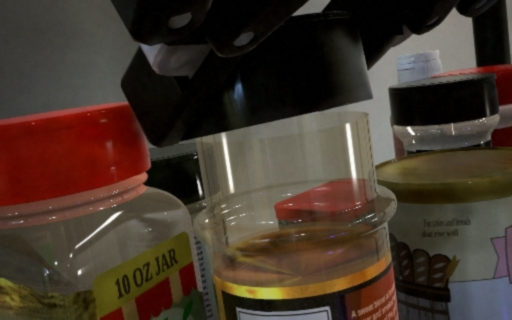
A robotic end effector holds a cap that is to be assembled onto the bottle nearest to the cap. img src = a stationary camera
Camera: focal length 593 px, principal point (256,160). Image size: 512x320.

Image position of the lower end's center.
(271,121)
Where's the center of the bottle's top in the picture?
(291,199)
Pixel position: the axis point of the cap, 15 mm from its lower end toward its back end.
(259,67)
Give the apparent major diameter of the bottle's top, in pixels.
196
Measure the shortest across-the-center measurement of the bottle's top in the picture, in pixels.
45
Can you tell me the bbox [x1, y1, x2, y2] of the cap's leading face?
[170, 99, 373, 144]
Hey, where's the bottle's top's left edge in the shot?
(196,212)
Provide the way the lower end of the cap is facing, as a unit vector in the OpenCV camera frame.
[0.22, 0.97, 0.06]
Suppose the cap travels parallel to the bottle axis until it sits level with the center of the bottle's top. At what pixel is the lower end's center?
(282,199)
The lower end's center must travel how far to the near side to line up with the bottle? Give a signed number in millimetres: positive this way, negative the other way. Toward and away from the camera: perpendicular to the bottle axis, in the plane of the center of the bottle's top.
2.3
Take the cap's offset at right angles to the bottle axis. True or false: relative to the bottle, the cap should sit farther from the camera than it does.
False
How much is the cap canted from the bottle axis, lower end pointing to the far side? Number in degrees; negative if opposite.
-5
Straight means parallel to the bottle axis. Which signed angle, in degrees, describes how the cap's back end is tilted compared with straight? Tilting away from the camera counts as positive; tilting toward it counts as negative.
+5°
